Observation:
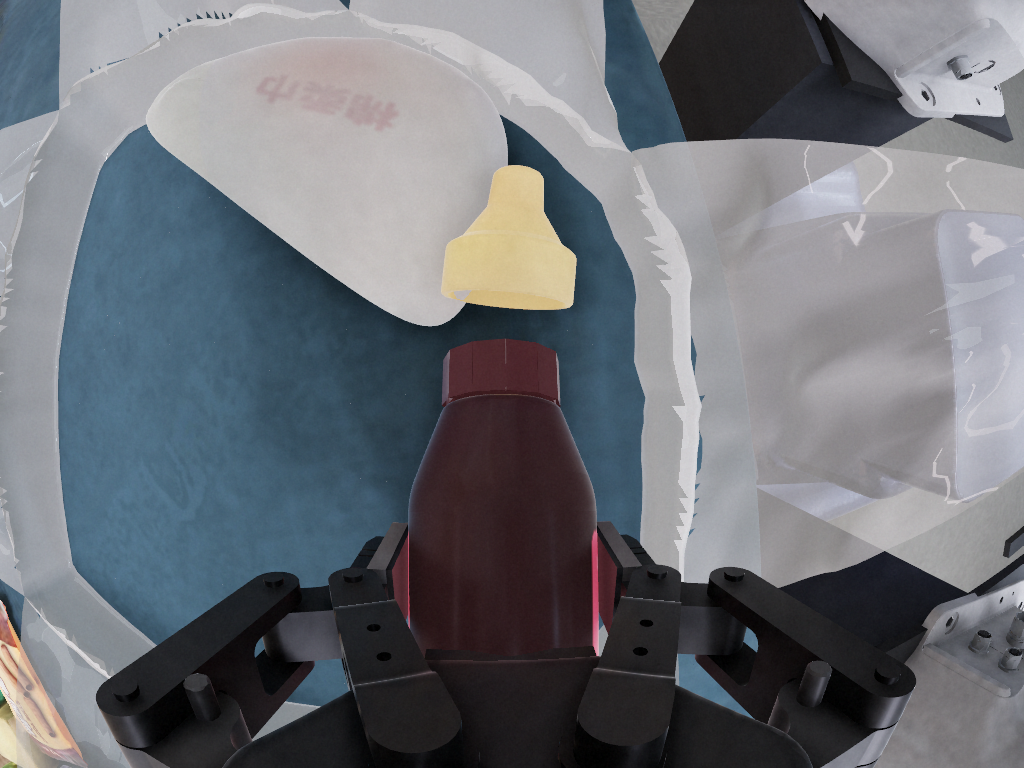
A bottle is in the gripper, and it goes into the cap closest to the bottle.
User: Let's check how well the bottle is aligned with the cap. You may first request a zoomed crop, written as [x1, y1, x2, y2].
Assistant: [210, 170, 790, 750]
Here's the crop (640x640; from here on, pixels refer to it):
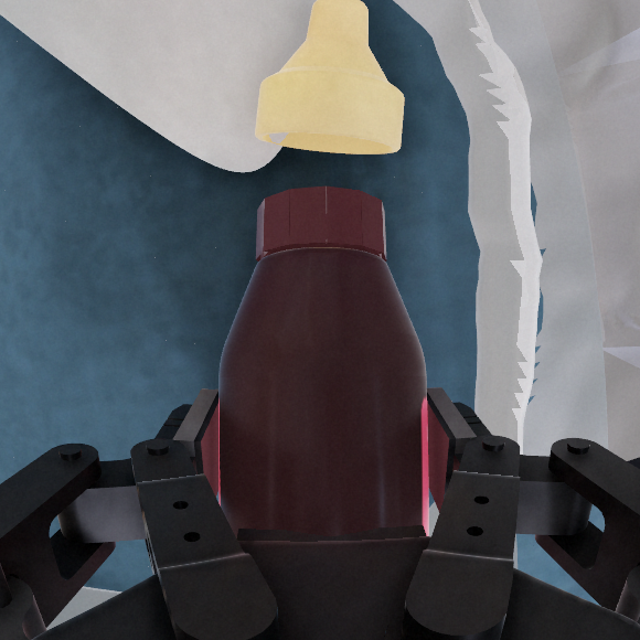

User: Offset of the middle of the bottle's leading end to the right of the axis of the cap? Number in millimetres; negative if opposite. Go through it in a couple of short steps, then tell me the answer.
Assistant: Leading end at (321, 210), cap at (327, 144)
Gap along the axis ≈ 19.7 mm
Pushed straight in, it lands at (327, 143)
Its miss has a component of 0.3 px to the right
Scale that way ≈ 3.4 px/mm
Offset = 0.3 / 3.4 = 0.1 mm
=> 0.1

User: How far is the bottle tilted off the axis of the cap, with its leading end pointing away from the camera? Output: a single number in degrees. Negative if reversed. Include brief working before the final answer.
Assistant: If it were straight, the bottle would be seen about 90° from end-on
It's seen about 70° from end-on
Its tail end leans 90 - 70 = 20° nearer to the camera, so its leading end points further from the camera
=> 20

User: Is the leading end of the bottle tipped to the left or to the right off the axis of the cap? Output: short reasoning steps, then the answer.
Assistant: Leading end at (321, 210)
50 mm back along its center line: (322, 384)
If it were straight, that would be at (306, 375)
The difference has a component of 15.6 px to the right
At about 3.48 px/mm, that's 15.6 / 3.48 = 4.5 mm
Its tail end leans asin(4.5 / 50) = 5° that way, so its leading end points to the left
=> left

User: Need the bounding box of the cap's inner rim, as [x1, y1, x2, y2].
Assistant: [263, 132, 392, 153]

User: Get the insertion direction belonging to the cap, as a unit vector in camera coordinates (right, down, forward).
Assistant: [0.09, -0.99, -0.04]

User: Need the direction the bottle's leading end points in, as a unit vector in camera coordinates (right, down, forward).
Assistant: [-0.01, -0.96, 0.29]
